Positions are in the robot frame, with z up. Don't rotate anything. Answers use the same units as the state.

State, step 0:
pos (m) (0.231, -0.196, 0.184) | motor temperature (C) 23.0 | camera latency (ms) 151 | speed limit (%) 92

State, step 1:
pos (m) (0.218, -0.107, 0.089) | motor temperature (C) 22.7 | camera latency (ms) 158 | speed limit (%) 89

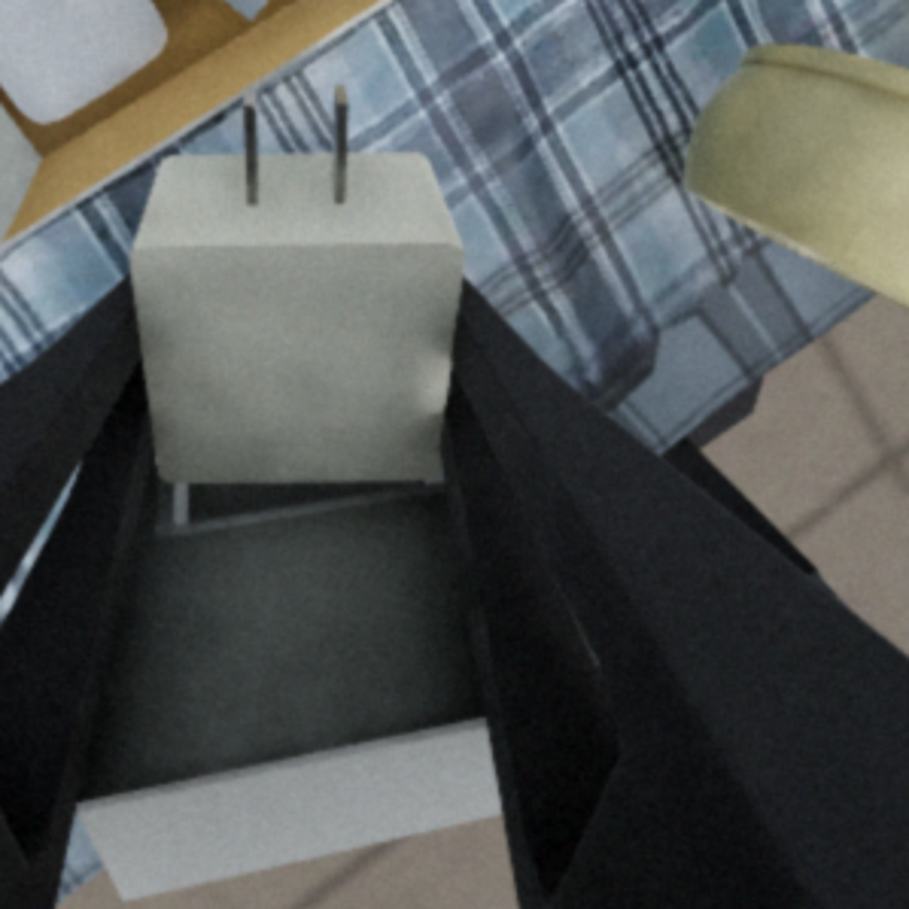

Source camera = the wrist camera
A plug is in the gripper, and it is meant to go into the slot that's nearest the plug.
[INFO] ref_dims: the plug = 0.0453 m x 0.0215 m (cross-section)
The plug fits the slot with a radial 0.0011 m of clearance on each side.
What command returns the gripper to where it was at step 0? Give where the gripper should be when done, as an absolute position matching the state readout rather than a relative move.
(0.231, -0.196, 0.184)
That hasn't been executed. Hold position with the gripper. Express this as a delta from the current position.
(0.000, 0.000, 0.000)
